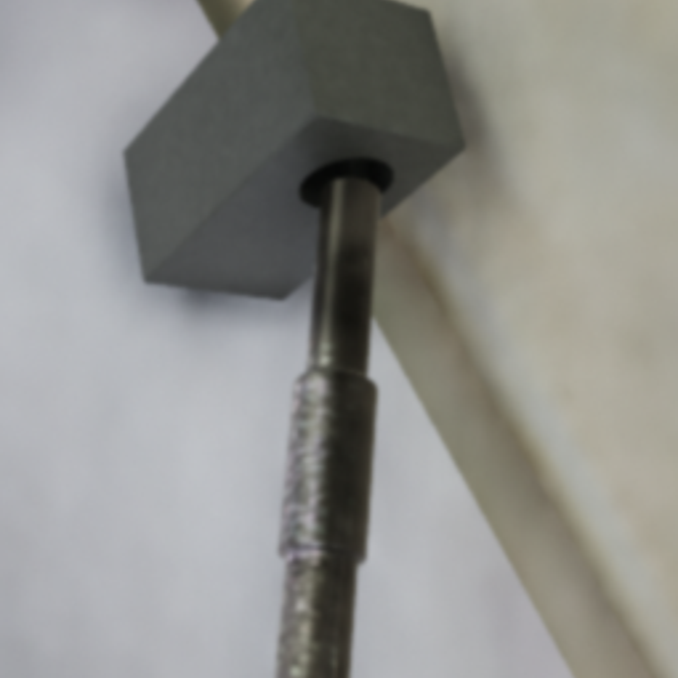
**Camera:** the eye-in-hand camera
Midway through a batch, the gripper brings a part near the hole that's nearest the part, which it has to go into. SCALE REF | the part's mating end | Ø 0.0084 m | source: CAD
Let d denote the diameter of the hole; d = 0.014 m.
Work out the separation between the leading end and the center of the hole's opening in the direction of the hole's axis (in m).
0.003 m

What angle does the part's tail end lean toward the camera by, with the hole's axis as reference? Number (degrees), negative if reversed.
2.6

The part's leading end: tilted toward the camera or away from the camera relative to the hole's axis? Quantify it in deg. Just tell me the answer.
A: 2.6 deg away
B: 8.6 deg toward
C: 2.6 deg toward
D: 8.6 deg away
A

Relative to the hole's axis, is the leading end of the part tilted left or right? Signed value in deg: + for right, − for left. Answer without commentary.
15.2

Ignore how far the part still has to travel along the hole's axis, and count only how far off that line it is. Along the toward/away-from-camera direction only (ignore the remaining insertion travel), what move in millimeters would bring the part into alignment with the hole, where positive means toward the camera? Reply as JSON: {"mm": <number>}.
{"mm": -3}

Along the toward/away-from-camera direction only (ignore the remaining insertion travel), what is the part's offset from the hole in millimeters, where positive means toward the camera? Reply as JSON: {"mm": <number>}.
{"mm": 3}

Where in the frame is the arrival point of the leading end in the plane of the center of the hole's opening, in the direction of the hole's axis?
(347, 174)

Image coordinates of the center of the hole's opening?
(346, 184)

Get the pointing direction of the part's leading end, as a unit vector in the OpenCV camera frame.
[0.07, -0.92, 0.39]

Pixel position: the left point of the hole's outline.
(299, 195)
